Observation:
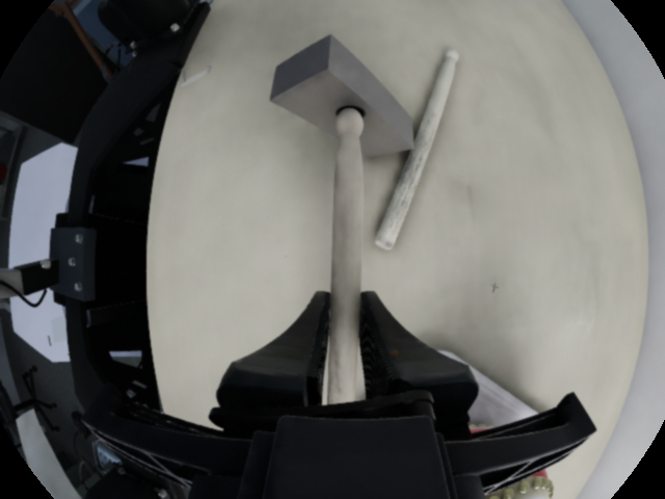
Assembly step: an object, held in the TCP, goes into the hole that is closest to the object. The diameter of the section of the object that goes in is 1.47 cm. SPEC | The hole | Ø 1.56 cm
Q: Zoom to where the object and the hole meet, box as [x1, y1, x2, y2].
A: [290, 80, 410, 200]
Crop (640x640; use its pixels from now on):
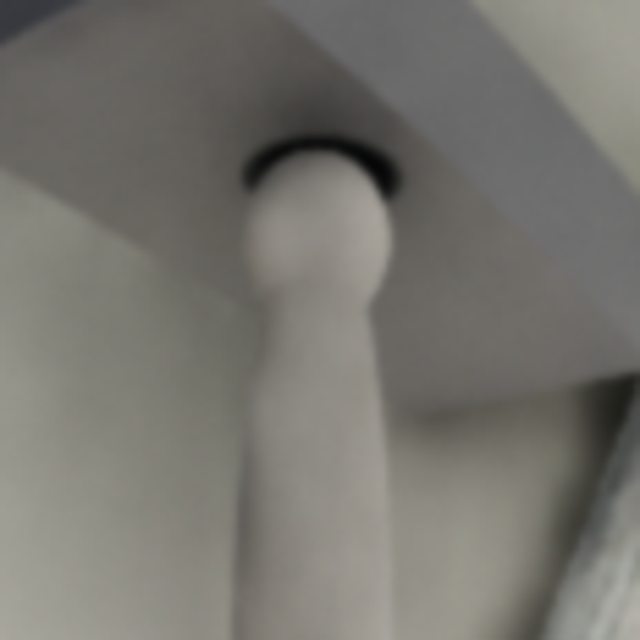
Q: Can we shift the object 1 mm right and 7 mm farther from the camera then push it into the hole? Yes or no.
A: Yes. It's already straight, so go ahead.
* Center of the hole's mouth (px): (322, 178)
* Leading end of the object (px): (316, 158)
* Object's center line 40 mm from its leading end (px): (312, 517)
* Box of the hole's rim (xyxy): [250, 139, 394, 215]
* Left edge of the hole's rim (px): (250, 176)
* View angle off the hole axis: 57°
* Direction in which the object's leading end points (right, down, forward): [0.03, -1.00, 0.04]
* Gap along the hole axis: 2 mm
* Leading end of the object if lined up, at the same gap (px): (322, 195)
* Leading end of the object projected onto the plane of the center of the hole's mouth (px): (317, 141)
